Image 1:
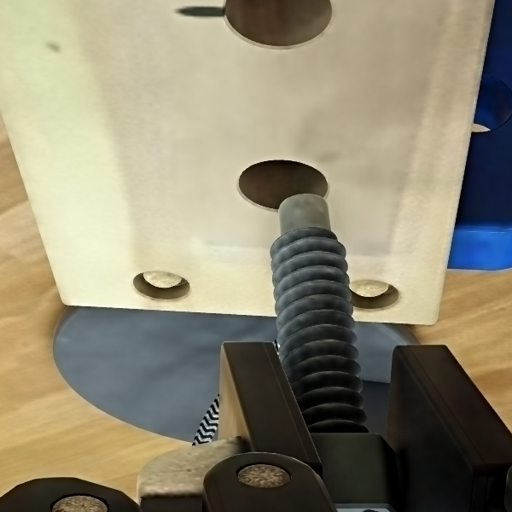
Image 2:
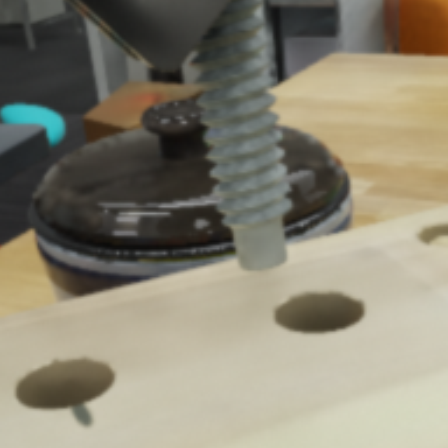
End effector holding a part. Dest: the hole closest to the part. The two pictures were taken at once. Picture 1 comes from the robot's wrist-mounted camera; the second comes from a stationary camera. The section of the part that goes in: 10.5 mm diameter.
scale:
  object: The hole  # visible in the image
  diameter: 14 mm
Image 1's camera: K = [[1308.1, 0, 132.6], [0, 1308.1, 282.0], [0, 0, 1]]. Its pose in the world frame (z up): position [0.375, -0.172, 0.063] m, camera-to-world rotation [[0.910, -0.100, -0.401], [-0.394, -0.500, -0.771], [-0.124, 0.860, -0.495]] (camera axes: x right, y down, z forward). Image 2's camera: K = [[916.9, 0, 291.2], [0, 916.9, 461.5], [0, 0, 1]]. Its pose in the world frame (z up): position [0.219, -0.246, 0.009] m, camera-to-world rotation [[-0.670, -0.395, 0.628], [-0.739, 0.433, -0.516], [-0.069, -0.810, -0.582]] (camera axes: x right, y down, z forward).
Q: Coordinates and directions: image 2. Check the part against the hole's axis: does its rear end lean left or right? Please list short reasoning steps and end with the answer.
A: Leading end at [263, 264]
30 mm back along its center line: [227, 48]
If it were straight, that would be at [244, 50]
The difference has a component of 17.2 px left
At about 7.51 px/mm, that's 17.2 / 7.51 = 2.3 mm
Its rear end leans asin(2.3 / 30) = 4° that way, so its leading end points right
Final answer: Left
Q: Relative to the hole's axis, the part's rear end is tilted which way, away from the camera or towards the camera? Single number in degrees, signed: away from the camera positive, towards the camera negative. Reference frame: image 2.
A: 7
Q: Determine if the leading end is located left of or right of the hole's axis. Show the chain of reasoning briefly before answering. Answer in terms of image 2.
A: Leading end at [263, 264], hole at [318, 311]
Gap along the axis ≈ 8.2 mm
Pushed straight in, it lands at [268, 313]
Its miss has a component of 50.6 px left
Scale that way ≈ 6.44 px/mm
Offset = 50.6 / 6.44 = 7.9 mm
Final answer: Left
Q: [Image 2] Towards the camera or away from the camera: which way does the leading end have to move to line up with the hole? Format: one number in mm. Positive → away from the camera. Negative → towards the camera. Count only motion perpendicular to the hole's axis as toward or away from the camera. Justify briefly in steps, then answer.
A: Image 2: leading end at [263, 264], hole at [318, 311]
Image 1: leading end at [302, 206], hole at [282, 187]
Let g be the gap along the axis, d the offset away from image 2's camera, and s the offset to the right in image 2
s ≈ -7.9 mm
In image 2 it looks 7.5 mm out along the axis: 0.9 g + 0.44 d + 0.01 s = 7.5
In image 1 it looks 3.2 mm across the axis (right is positive): 0.94 d - 0.34 s = 3.2
Solving: g = 8.2 mm, d = 0.5 mm
Final answer: -0.5
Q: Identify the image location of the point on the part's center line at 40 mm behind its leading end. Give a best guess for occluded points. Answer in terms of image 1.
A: [328, 450]
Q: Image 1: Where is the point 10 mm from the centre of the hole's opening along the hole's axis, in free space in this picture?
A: [278, 240]
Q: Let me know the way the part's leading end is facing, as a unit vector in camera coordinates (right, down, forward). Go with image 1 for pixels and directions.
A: [-0.02, -0.85, 0.53]
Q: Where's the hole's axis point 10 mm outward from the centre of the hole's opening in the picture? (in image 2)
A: [315, 250]
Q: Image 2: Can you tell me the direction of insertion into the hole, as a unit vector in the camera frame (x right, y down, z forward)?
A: [0.07, 0.81, 0.58]
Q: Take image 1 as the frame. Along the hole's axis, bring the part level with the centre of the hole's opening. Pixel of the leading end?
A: [306, 161]
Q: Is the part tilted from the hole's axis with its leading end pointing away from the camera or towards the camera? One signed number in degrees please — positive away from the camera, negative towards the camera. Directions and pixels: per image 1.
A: 2
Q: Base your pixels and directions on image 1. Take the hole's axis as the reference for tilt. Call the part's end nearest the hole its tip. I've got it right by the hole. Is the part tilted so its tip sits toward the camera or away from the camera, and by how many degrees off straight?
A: Tip away from the camera, 2°
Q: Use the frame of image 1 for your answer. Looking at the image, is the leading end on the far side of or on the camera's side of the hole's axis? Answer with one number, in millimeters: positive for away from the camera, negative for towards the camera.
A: -7.2
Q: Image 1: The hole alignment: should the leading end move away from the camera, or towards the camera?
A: Away
